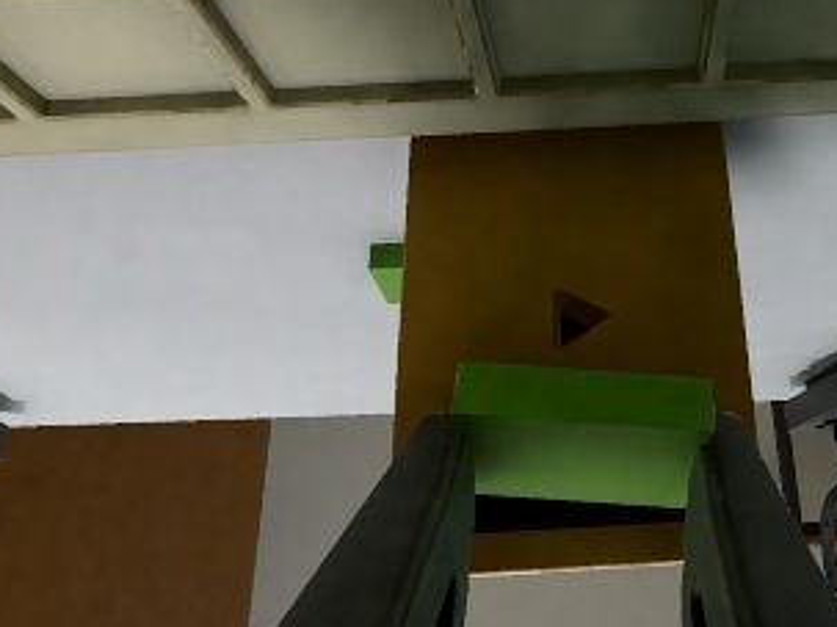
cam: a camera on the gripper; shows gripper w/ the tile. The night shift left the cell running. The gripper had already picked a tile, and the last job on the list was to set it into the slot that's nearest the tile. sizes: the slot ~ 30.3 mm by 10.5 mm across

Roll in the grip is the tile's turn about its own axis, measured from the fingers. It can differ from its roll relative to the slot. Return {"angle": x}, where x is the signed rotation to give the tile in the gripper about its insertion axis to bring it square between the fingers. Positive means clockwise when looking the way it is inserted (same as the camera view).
{"angle": -2.2}

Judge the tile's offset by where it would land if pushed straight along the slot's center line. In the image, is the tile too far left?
No

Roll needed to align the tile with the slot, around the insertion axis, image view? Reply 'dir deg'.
ccw 6.3

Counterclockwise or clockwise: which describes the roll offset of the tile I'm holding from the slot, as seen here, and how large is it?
Clockwise, 6.3°.

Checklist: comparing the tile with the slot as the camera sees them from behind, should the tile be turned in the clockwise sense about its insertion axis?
No

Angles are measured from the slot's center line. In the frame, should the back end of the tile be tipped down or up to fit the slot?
down

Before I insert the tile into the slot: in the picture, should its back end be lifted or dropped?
Dropped

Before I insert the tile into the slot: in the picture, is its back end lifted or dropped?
Lifted

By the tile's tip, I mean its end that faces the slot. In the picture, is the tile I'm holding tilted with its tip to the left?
Yes
